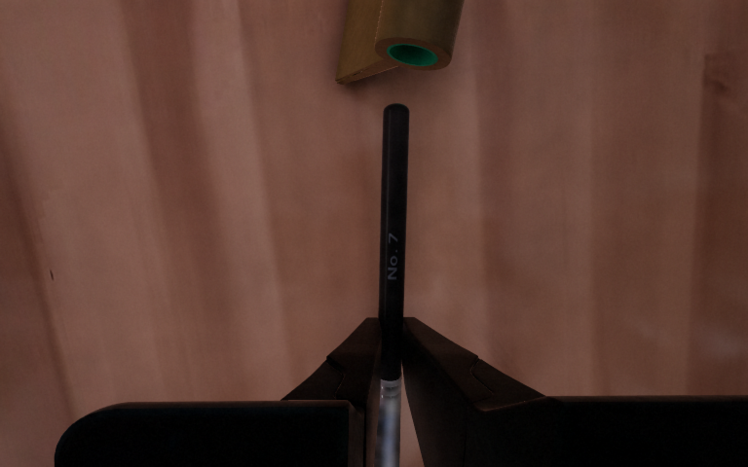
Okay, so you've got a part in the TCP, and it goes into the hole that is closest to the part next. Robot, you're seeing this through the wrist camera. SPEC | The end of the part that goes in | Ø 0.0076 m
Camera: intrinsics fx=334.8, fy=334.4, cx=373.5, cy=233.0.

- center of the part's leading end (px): [396, 103]
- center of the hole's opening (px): [412, 55]
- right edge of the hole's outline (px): [434, 60]
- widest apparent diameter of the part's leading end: 26 px
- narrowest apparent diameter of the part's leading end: 4 px
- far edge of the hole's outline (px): [410, 63]
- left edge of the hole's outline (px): [389, 51]
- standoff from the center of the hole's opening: 12.3 mm
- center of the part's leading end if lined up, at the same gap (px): [402, 104]
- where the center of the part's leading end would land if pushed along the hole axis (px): [406, 54]
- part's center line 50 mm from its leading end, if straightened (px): [360, 281]

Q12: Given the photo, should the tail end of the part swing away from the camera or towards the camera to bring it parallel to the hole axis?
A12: towards

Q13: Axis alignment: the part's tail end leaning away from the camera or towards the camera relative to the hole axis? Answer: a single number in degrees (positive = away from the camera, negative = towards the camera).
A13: 4

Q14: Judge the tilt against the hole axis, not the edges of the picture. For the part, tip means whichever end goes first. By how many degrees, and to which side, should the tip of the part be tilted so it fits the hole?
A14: 10° to the right

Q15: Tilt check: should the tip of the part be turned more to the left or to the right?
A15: right

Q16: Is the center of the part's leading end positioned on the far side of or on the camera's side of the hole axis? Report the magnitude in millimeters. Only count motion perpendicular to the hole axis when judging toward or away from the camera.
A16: far side, 0.2 mm

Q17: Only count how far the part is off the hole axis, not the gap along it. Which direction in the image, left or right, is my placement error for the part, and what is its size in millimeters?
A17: Left, 1.6 mm

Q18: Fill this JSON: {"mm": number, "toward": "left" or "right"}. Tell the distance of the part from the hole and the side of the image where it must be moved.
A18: {"mm": 1.6, "toward": "right"}
